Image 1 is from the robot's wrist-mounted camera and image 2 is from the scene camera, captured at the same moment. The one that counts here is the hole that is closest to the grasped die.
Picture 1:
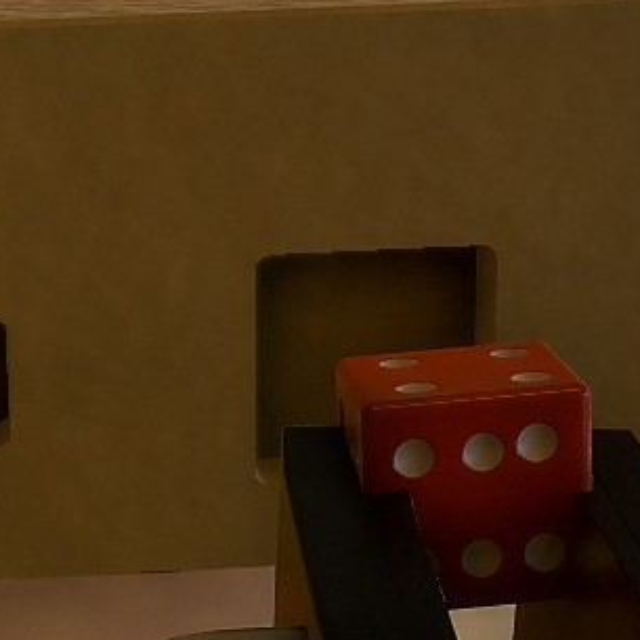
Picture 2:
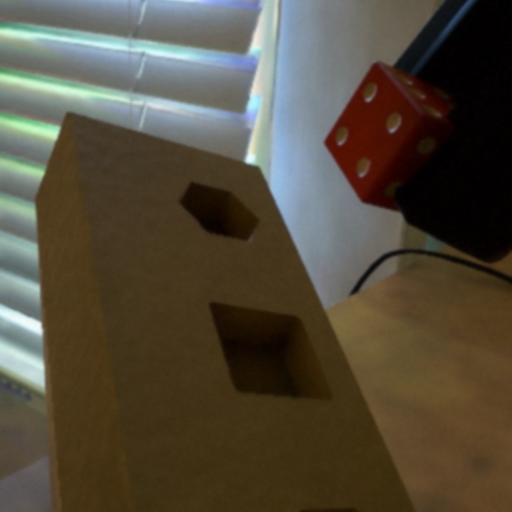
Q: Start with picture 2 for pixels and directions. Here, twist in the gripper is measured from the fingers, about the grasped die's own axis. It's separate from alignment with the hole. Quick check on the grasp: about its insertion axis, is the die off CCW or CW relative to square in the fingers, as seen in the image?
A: CCW

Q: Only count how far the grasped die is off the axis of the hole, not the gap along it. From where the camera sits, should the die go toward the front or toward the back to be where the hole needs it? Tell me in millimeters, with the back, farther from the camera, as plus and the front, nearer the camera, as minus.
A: +2.9 mm

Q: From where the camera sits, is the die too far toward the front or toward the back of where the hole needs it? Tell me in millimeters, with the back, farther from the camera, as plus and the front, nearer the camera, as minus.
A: -2.9 mm

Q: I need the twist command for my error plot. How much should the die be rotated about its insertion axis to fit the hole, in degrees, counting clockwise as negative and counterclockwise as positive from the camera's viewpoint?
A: -3°

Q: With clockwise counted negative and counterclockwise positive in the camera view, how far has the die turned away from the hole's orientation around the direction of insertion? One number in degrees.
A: +3°

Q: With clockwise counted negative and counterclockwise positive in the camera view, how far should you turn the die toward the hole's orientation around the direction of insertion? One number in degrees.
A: -3°

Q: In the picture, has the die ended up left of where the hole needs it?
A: Yes
